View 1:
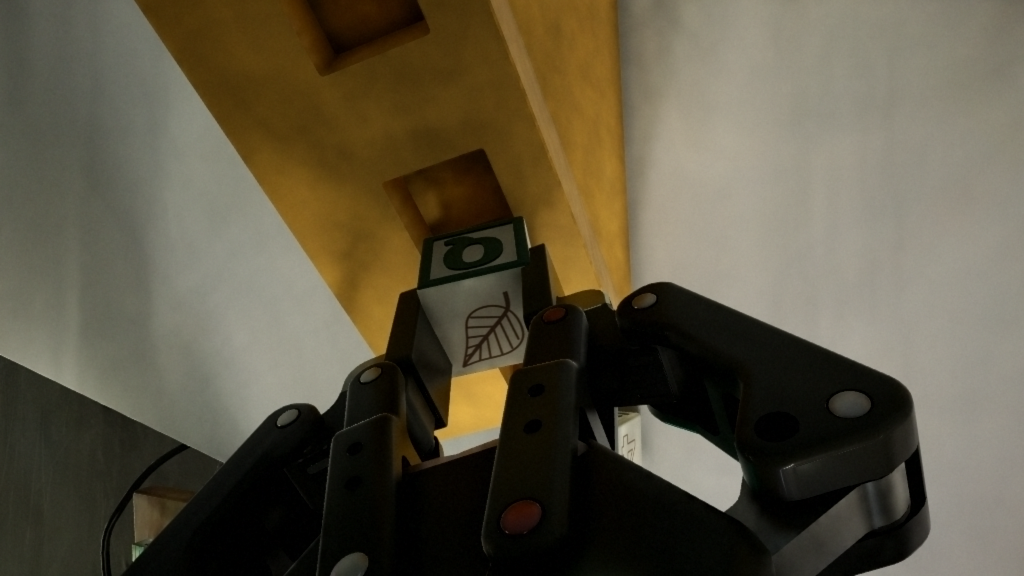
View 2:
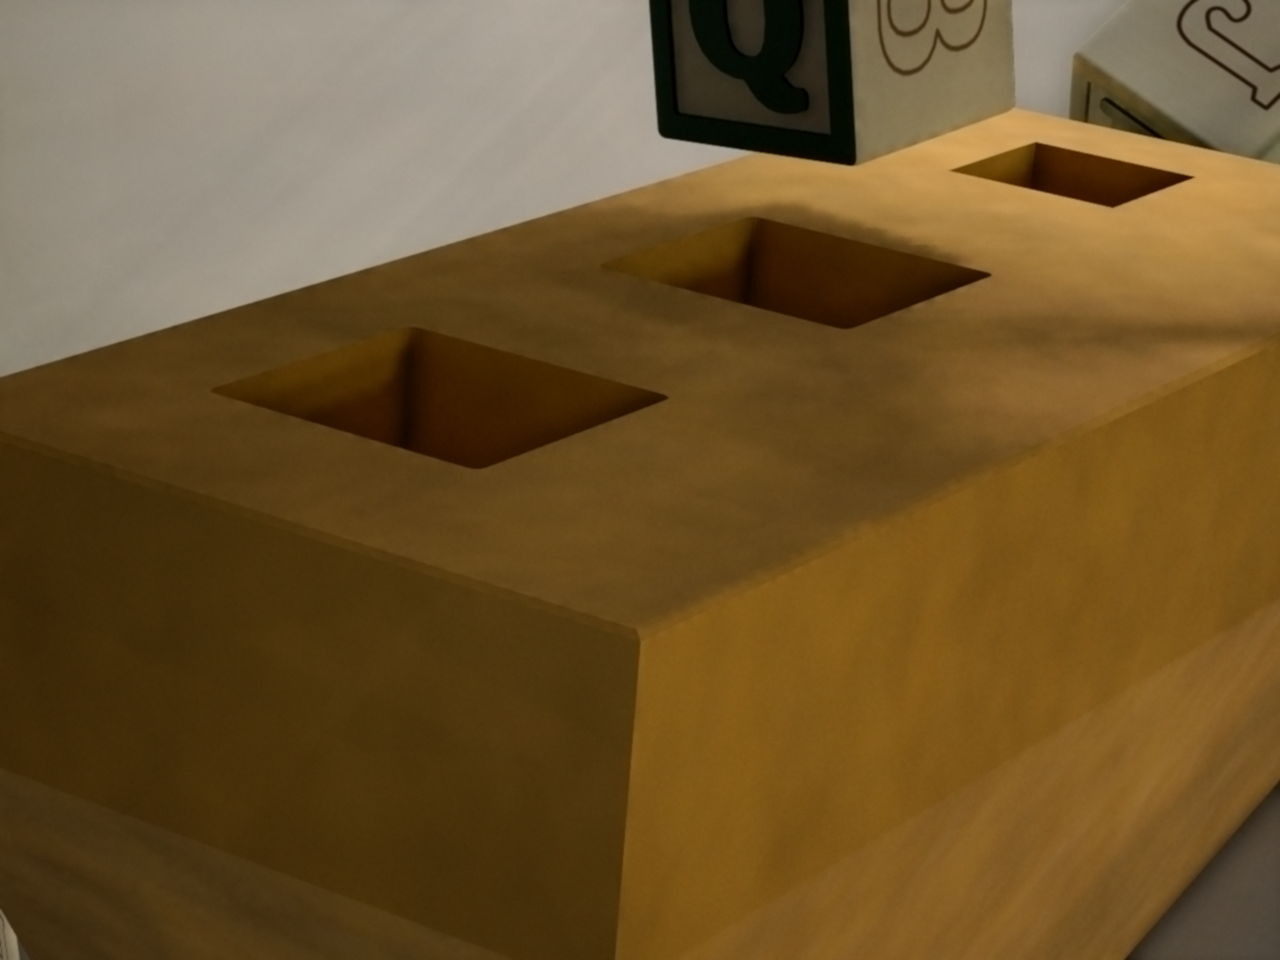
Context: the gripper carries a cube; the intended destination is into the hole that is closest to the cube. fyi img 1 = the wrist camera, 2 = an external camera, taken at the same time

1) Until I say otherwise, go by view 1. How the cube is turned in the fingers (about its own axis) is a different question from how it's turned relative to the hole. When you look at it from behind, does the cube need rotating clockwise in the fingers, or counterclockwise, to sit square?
counterclockwise
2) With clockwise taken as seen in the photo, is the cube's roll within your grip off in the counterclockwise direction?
No
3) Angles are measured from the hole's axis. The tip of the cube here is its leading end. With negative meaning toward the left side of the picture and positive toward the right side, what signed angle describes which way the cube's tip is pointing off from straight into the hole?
-3°
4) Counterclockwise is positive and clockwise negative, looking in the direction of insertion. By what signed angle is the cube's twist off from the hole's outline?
-8°
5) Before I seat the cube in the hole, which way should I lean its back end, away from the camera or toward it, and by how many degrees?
Away from the camera, by 8 degrees.
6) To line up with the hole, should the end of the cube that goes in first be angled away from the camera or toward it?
toward
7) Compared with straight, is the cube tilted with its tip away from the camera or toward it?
It's tilted with its tip away from the camera.
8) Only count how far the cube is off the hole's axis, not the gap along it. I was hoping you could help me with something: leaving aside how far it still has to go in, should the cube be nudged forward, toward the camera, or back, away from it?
forward
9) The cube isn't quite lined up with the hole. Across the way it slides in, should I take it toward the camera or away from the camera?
toward
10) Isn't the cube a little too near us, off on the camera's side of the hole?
No
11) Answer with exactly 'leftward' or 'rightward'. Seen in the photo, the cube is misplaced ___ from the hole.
rightward
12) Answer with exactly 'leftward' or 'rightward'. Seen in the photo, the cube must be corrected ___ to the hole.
leftward
